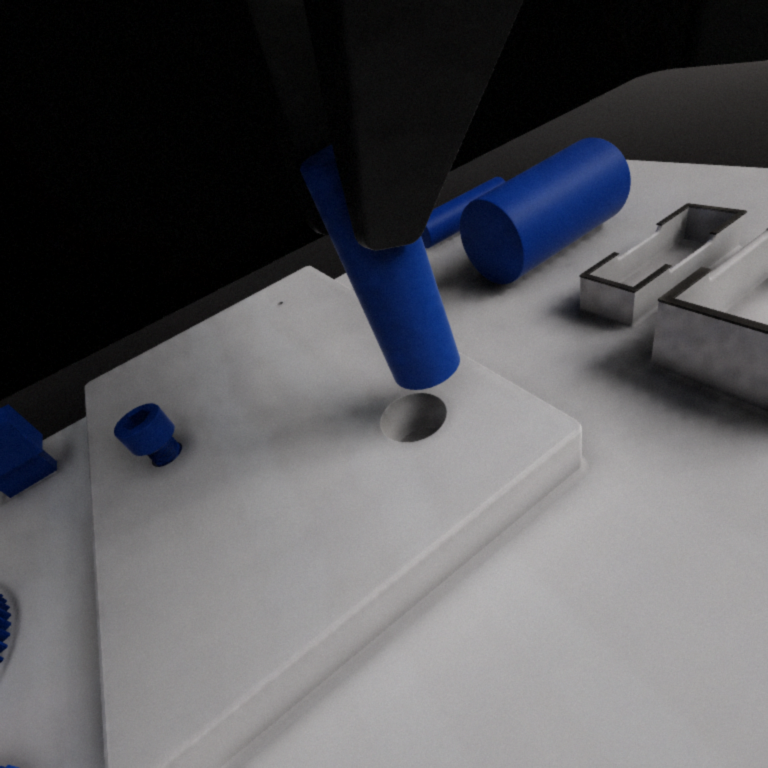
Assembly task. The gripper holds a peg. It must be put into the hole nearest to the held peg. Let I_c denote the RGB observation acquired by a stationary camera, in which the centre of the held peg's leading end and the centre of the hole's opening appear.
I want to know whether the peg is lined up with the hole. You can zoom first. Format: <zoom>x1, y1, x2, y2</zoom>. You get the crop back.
<zoom>280, 210, 570, 500</zoom>
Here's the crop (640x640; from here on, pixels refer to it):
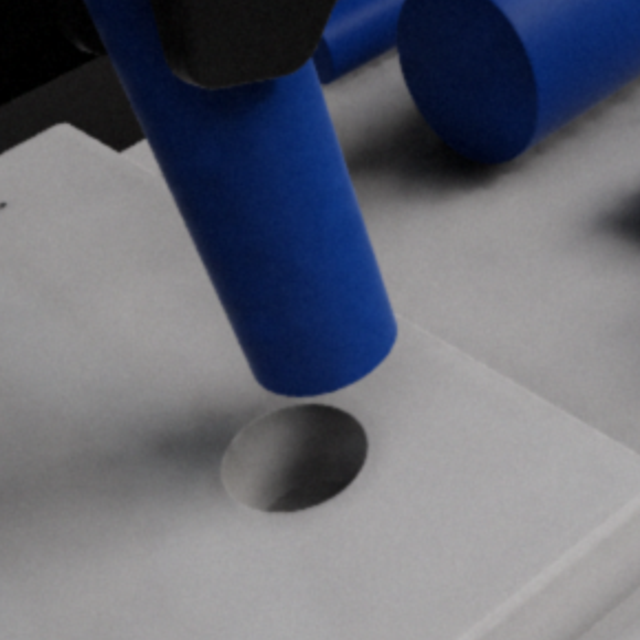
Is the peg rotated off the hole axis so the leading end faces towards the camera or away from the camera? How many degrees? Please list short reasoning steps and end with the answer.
If it were straight, the peg would be seen about 52° from end-on
It's seen about 54° from end-on
Its tail end leans 54 - 52 = 2° away from the camera, so its leading end points towards the camera
Answer: 2° towards
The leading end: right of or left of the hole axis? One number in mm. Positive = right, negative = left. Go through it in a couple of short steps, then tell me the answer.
Leading end at (324, 348), hole at (293, 454)
Gap along the axis ≈ 12.5 mm
Pushed straight in, it lands at (347, 430)
Its miss has a component of 59.0 px right
Scale that way ≈ 8.78 px/mm
Offset = 59.0 / 8.78 = 6.7 mm
Answer: 6.7
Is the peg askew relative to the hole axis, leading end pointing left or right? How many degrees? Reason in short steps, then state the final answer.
Leading end at (324, 348)
20 mm back along its center line: (262, 188)
If it were straight, that would be at (278, 186)
The difference has a component of 15.6 px left
At about 10.67 px/mm, that's 15.6 / 10.67 = 1.5 mm
Its tail end leans asin(1.5 / 20) = 4° that way, so its leading end points right
Answer: 4° right
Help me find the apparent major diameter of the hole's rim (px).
148
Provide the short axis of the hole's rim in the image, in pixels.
101
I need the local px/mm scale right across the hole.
8.8
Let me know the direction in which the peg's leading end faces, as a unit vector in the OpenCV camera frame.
[0.35, 0.73, 0.59]
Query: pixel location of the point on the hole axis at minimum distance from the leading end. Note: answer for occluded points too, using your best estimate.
(265, 373)
